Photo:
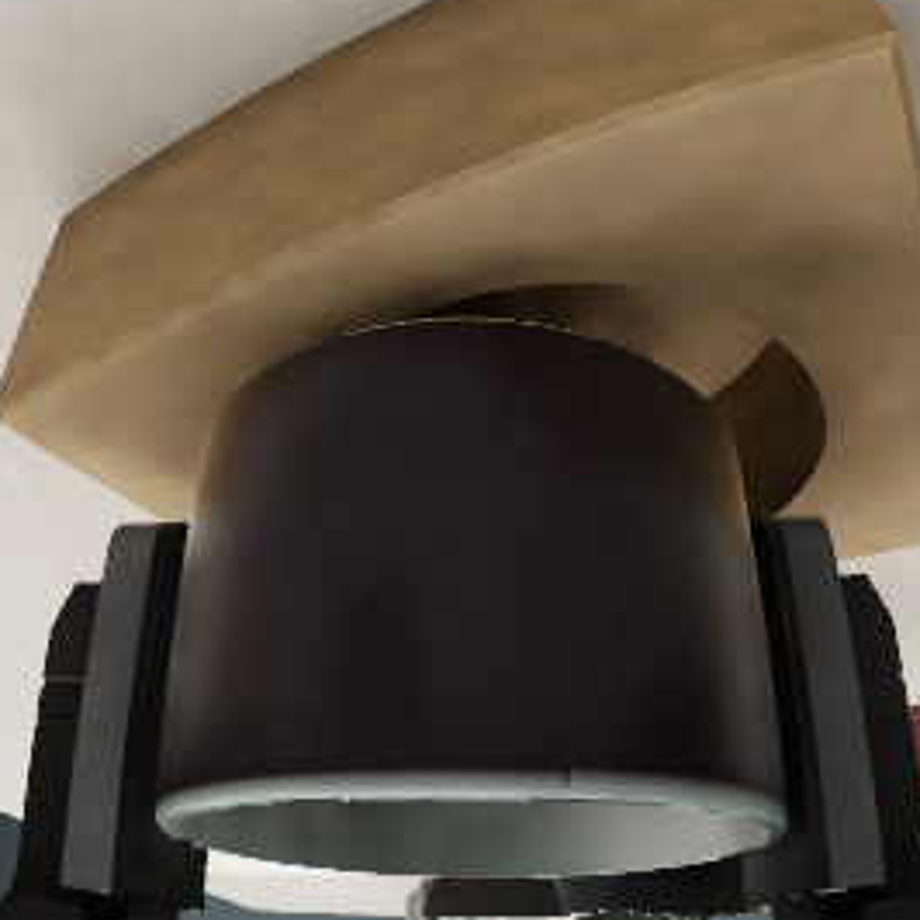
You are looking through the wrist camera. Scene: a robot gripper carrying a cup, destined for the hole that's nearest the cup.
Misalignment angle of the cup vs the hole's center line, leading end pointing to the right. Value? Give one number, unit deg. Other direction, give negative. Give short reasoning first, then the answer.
Leading end at (469, 473)
30 mm back along its center line: (466, 744)
If it were straight, that would be at (466, 742)
The difference has a component of 0.4 px to the left
At about 10.38 px/mm, that's 0.4 / 10.38 = 0.0 mm
Its rear end leans asin(0.0 / 30) = 0° that way
=> 0

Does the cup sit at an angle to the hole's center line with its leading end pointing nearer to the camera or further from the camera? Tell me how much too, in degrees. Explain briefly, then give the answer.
Leading end at (469, 473)
30 mm back along its center line: (466, 744)
If it were straight, that would be at (466, 742)
The difference has a component of 2.2 px further from the camera
At about 2.75 px/mm, that's 2.2 / 2.75 = 0.8 mm
Its rear end leans asin(0.8 / 30) = 2° that way, so its leading end points nearer to the camera
=> nearer, 2 deg

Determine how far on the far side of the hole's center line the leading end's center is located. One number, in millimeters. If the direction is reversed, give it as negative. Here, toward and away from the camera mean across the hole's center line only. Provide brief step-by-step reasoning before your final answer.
Leading end at (469, 473), hole at (567, 465)
Gap along the axis ≈ 2.9 mm
Pushed straight in, it lands at (469, 451)
Its miss has a component of 15.7 px nearer to the camera
Scale that way ≈ 4.84 px/mm
Offset = 15.7 / 4.84 = 3.2 mm
=> -3.2
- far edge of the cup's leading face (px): (481, 577)
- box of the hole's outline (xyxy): [305, 285, 825, 577]
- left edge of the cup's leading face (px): (225, 482)
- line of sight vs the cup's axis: 59 deg
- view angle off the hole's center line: 58 deg
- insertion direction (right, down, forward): [0.00, -0.92, 0.40]
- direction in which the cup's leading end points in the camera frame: [0.00, -0.93, 0.37]
